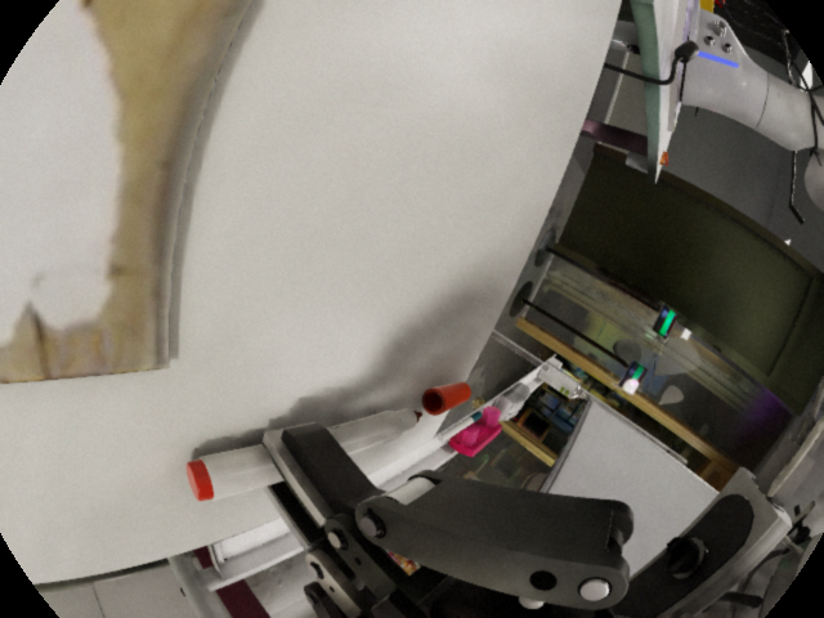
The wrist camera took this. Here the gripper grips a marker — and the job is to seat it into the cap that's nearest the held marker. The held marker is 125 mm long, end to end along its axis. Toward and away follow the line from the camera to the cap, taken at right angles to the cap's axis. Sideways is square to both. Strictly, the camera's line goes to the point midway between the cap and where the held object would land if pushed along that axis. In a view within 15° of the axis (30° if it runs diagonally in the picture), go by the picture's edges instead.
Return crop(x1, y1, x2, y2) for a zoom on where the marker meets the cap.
crop(370, 350, 500, 480)
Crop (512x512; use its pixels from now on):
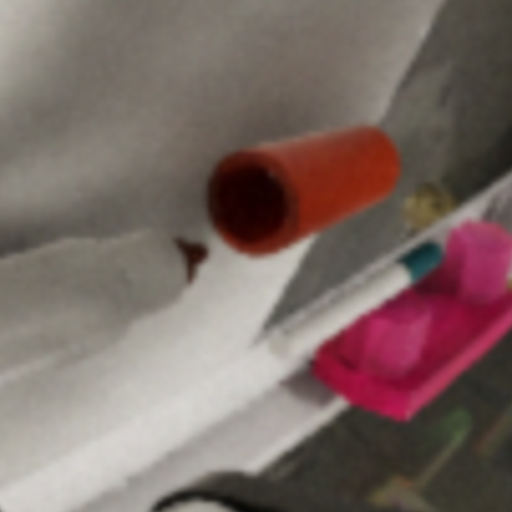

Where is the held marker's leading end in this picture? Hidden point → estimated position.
(207, 249)

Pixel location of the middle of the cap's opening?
(250, 204)

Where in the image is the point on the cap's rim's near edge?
(282, 192)

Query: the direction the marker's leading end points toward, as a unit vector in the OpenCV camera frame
[0.59, 0.04, 0.80]

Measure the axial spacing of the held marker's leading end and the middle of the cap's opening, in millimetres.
8.2

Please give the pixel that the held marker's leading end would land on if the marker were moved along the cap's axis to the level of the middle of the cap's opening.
(238, 237)

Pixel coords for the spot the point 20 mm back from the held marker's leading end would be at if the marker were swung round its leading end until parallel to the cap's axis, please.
(120, 280)

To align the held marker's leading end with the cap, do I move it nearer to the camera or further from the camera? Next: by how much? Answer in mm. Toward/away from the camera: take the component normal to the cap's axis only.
4.1 mm nearer

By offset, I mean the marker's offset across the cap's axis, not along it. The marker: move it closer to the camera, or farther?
Closer

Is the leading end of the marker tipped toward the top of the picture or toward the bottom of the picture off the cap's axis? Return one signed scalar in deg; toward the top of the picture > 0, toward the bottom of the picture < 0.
1
